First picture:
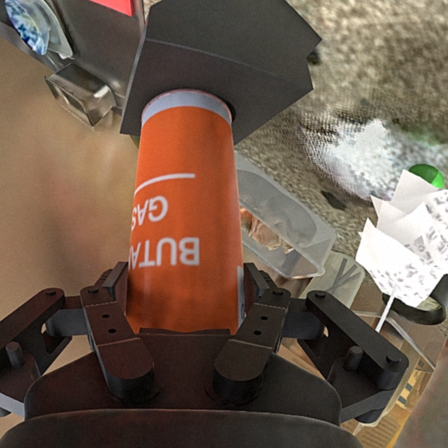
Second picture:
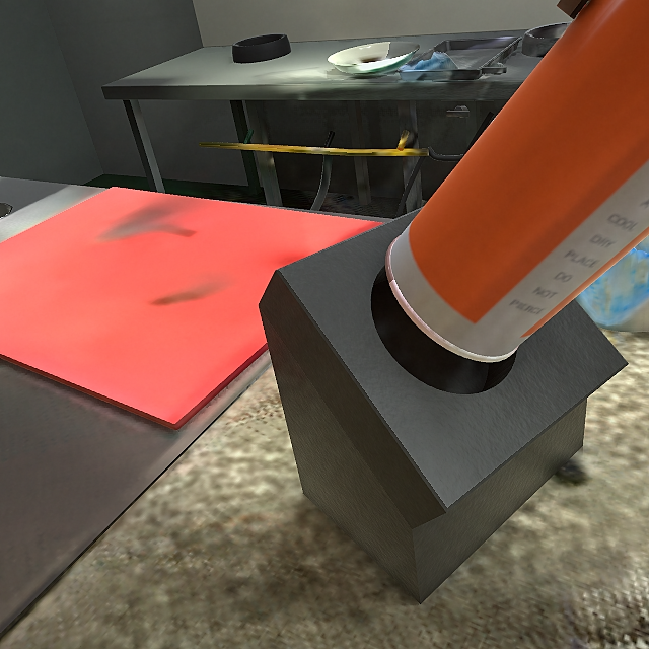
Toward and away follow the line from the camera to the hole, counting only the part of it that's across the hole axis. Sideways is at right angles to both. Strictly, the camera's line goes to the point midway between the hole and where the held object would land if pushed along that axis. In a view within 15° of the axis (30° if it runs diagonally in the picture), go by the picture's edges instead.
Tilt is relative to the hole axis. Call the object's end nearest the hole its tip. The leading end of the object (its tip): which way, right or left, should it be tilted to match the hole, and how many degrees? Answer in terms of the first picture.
Right, 2°
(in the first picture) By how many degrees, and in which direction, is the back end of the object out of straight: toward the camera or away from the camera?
14°, toward the camera
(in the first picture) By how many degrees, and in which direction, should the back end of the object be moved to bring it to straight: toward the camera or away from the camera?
14°, away from the camera
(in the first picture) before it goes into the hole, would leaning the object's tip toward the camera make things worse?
no
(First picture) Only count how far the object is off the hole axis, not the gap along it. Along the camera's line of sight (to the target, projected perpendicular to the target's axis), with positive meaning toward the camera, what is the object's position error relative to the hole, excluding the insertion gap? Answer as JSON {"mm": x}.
{"mm": 5.0}
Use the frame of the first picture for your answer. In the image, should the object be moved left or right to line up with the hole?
Right
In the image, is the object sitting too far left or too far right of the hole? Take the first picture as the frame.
Left
